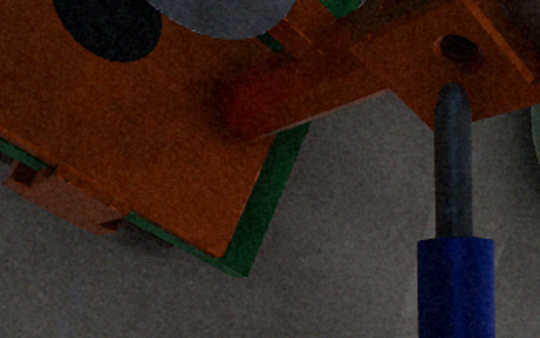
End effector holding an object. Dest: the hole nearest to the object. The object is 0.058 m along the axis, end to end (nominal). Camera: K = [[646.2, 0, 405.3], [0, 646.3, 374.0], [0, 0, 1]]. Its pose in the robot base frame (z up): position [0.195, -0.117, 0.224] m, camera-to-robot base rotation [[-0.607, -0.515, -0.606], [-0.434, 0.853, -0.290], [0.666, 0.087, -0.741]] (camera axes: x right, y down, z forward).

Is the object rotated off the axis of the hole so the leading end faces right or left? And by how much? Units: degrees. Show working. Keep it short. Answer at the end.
Leading end at (452, 86)
30 mm back along its center line: (454, 278)
If it were straight, that would be at (387, 256)
The difference has a component of 73.1 px right
At about 6.47 px/mm, that's 73.1 / 6.47 = 11.3 mm
Its tail end leans asin(11.3 / 30) = 22° that way, so its leading end points left
=> left, 22°

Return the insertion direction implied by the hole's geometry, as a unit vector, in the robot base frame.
[0.17, -0.99, 0.02]

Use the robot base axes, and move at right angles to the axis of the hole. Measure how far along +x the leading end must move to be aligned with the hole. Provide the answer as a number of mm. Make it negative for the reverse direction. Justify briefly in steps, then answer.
Move right ≈ -0.9 mm, along [-0.81, -0.13, 0.58]
Move to the far side ≈ -3.6 mm, along [-0.57, -0.11, -0.82]
x: -0.9 × -0.81 + -3.6 × -0.57 = 2.8 mm
=> 2.8

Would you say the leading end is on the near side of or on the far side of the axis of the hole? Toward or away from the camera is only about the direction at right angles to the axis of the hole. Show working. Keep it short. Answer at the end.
Leading end at (452, 86), hole at (458, 54)
Gap along the axis ≈ 3.0 mm
Pushed straight in, it lands at (458, 70)
Its miss has a component of 15.0 px to the far side
Scale that way ≈ 4.15 px/mm
Offset = 15.0 / 4.15 = 3.6 mm
=> far side

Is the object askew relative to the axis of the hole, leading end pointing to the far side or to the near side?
near side

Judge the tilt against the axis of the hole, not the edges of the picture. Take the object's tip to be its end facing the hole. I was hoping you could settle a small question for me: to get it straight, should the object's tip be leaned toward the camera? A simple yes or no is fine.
No

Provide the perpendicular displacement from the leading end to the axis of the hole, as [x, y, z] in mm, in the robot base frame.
[2.8, 0.5, 2.5]

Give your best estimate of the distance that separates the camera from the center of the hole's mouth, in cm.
11.0 cm

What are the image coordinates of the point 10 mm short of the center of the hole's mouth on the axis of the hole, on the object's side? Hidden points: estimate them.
(437, 110)

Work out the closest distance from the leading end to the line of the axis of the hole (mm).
3.7 mm
